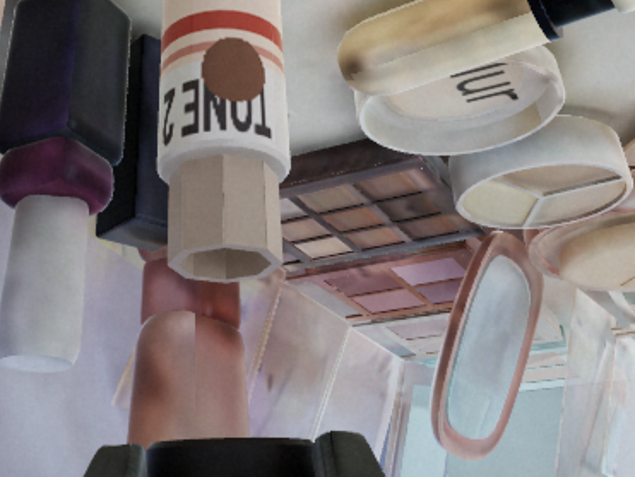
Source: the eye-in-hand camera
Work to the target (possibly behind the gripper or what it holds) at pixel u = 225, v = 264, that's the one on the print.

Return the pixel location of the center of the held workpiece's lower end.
(230, 442)
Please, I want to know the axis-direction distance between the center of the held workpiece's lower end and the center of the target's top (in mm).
22
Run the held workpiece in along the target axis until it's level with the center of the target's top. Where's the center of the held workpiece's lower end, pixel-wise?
(227, 256)
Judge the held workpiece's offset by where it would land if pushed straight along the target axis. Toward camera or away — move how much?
3 mm away from the camera.
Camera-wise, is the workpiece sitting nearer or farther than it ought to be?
nearer
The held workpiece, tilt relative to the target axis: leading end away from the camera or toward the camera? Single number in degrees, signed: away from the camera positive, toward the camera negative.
-6
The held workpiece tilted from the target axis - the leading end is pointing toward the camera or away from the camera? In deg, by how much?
6° toward
